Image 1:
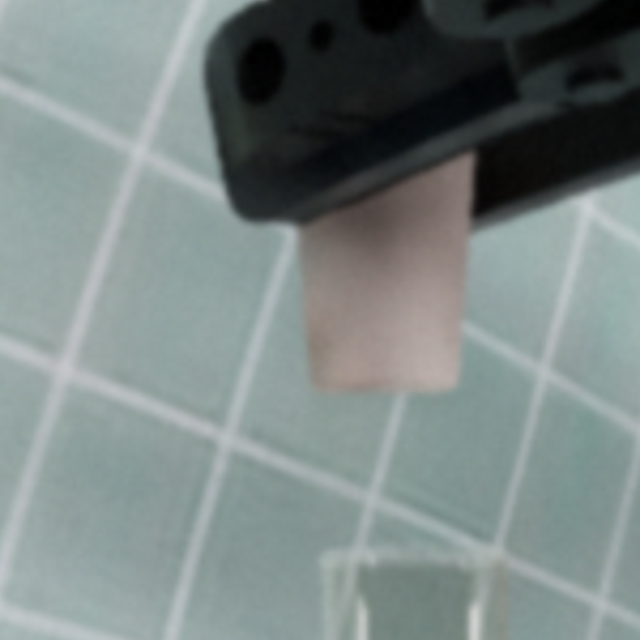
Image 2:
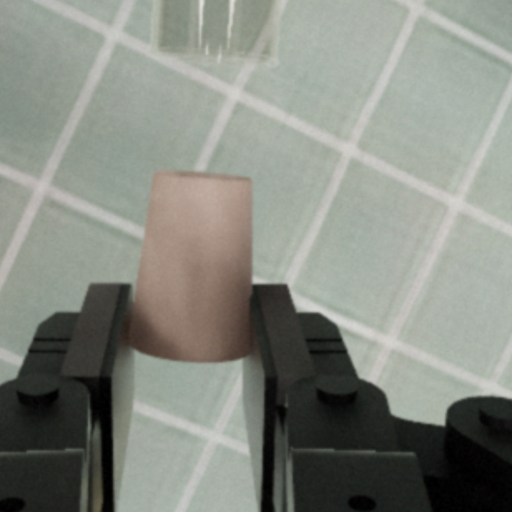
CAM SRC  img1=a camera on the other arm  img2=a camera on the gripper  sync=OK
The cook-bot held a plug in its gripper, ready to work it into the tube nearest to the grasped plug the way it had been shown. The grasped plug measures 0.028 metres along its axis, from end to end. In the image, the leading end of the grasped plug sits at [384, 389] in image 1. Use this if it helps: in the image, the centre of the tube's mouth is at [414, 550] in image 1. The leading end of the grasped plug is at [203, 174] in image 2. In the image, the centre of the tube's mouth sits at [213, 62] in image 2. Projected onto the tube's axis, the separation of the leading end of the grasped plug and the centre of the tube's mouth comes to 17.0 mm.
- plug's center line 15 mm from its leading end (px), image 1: [382, 250]
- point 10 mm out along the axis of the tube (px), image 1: [412, 454]
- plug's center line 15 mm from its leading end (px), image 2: [195, 269]
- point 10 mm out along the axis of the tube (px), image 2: [208, 129]
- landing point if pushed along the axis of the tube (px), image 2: [210, 63]
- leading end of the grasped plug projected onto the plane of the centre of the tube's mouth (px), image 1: [388, 549]
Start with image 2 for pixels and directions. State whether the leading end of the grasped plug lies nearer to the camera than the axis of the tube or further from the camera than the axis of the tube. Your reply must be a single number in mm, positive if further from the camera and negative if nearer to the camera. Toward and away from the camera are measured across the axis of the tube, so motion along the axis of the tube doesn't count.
4
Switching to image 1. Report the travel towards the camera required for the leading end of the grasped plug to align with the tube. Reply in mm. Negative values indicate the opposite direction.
3
